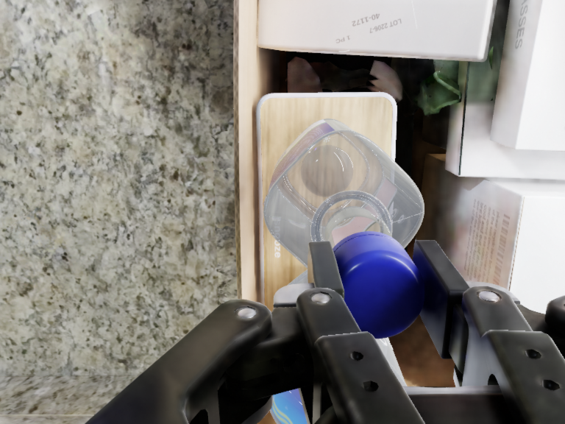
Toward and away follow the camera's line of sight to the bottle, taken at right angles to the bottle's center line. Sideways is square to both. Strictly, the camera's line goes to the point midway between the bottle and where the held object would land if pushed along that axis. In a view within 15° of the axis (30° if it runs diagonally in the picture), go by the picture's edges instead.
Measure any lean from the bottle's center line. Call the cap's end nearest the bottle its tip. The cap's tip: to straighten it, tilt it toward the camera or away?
Away, by 2.3°.
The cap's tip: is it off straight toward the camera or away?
Toward, by 2.3°.
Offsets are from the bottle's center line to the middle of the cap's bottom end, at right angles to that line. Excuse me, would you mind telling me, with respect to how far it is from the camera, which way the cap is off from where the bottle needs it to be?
Too far from the camera
